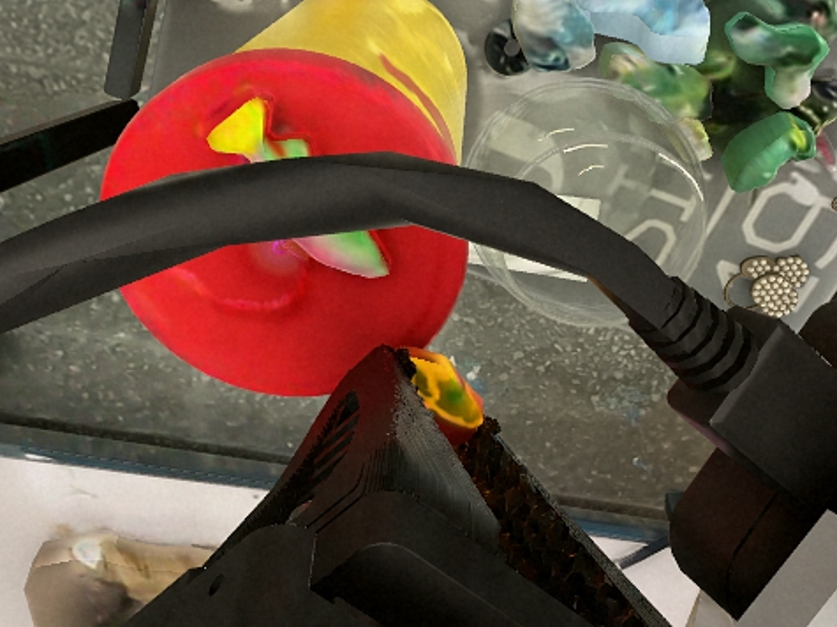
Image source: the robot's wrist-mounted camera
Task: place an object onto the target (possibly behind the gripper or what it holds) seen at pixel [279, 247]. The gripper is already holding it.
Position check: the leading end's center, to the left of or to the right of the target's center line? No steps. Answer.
right

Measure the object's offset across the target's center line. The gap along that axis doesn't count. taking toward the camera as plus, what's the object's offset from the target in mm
-28 mm

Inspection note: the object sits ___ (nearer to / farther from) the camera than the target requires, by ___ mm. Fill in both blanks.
Farther from, 28 mm

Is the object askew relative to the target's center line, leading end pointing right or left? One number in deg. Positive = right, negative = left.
0

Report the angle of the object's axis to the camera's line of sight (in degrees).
38

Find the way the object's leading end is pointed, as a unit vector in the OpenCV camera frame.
[0.09, -0.40, 0.91]

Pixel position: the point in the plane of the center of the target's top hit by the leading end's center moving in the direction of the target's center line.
(419, 384)

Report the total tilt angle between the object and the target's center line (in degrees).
0
